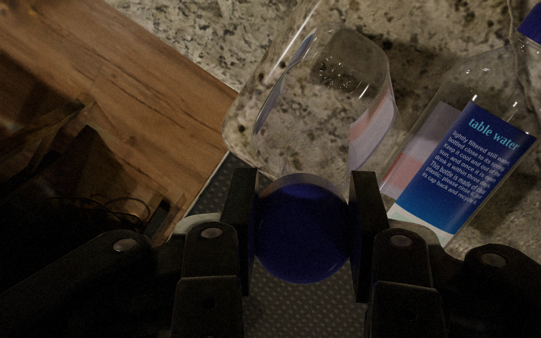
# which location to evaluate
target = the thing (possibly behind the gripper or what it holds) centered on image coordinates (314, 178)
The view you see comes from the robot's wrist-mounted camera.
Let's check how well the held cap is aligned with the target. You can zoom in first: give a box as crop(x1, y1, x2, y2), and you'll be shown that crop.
crop(200, 100, 410, 310)
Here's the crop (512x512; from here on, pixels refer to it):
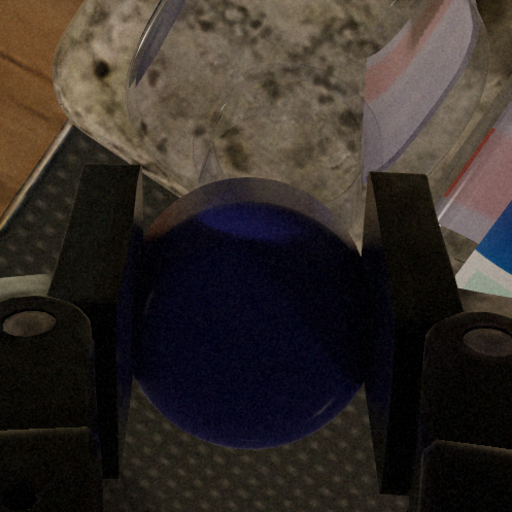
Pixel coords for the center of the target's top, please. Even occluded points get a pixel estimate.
(279, 190)
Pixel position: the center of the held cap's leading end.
(247, 292)
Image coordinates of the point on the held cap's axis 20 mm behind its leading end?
(250, 336)
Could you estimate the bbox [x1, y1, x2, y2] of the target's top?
[199, 114, 361, 261]
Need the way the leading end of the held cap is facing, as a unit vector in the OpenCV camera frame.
[0.04, -0.16, 0.99]
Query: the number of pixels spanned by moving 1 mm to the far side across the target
5.8
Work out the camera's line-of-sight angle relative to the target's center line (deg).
26.0°
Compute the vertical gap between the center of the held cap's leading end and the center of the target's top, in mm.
32 mm
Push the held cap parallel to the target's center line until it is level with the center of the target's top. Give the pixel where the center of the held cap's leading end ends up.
(269, 190)
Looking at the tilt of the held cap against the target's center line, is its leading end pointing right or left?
left
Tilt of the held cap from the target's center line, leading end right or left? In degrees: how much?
left, 4.2°
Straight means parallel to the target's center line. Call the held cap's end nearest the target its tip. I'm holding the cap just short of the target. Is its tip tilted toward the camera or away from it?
Away from the camera.
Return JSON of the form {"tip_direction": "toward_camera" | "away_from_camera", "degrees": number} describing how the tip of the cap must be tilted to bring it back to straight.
{"tip_direction": "toward_camera", "degrees": 16.6}
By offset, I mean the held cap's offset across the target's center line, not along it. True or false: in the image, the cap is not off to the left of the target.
False
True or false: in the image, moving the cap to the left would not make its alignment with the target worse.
False
